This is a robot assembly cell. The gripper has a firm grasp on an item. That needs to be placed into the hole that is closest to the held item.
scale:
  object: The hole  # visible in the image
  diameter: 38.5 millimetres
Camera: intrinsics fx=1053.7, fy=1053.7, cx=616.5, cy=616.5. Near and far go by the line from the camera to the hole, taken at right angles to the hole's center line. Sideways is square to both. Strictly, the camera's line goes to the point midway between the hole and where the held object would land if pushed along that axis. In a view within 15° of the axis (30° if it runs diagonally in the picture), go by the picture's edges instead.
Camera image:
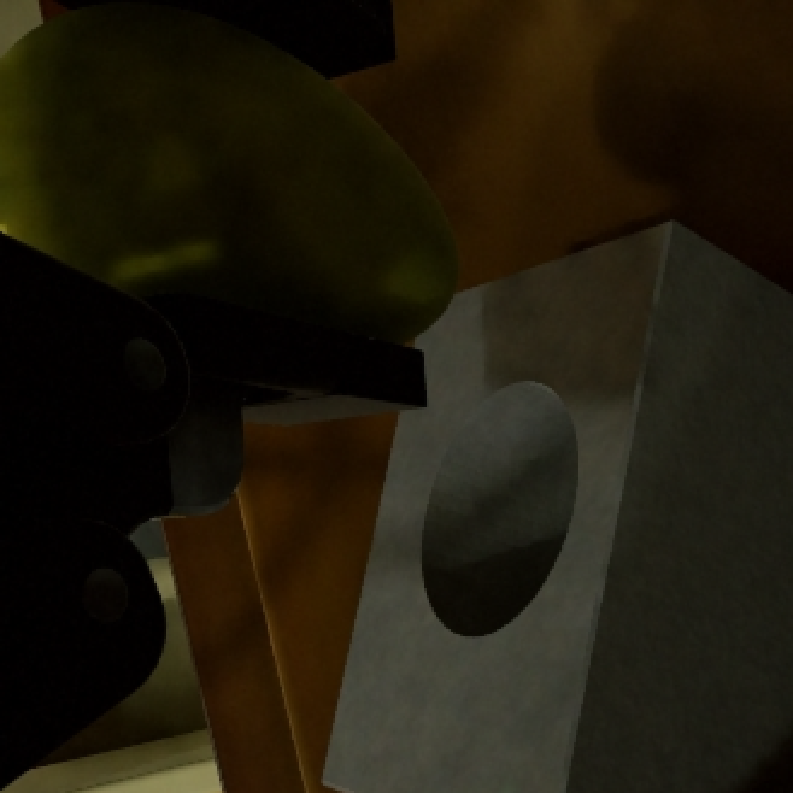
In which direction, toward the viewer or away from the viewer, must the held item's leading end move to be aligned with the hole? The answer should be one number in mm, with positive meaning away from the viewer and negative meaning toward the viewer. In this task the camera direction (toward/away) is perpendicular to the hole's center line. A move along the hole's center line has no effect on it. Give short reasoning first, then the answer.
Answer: Leading end at (449, 283), hole at (493, 508)
Gap along the axis ≈ 19.1 mm
Pushed straight in, it lands at (561, 337)
Its miss has a component of 4.1 px toward the viewer
Scale that way ≈ 3.76 px/mm
Offset = 4.1 / 3.76 = 1.1 mm
Answer: +1.1

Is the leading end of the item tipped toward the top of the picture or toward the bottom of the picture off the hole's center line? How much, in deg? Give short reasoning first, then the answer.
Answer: Leading end at (449, 283)
30 mm back along its center line: (219, 210)
If it were straight, that would be at (225, 176)
The difference has a component of 35.1 px toward the bottom of the picture
At about 9.13 px/mm, that's 35.1 / 9.13 = 3.8 mm
Its rear end leans asin(3.8 / 30) = 7° that way, so its leading end points toward the top of the picture
Answer: up, 7°
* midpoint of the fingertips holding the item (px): (333, 226)
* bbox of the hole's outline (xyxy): [421, 381, 578, 637]
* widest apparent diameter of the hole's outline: 263 px
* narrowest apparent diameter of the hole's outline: 142 px
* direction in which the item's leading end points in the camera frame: [0.76, 0.07, 0.65]
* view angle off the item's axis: 61°
